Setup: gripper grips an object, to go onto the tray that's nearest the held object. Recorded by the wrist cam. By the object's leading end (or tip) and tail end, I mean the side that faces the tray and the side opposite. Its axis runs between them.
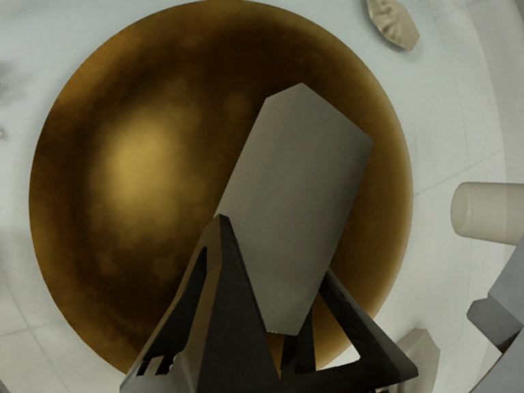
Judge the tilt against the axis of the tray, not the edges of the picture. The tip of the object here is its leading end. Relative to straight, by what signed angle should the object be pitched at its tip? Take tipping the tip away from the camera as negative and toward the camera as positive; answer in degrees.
-6°

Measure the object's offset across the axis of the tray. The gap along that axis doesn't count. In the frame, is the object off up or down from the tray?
up

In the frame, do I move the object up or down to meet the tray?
down

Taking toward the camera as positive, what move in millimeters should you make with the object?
6.5 mm

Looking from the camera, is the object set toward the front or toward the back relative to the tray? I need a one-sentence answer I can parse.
It is set toward the back.
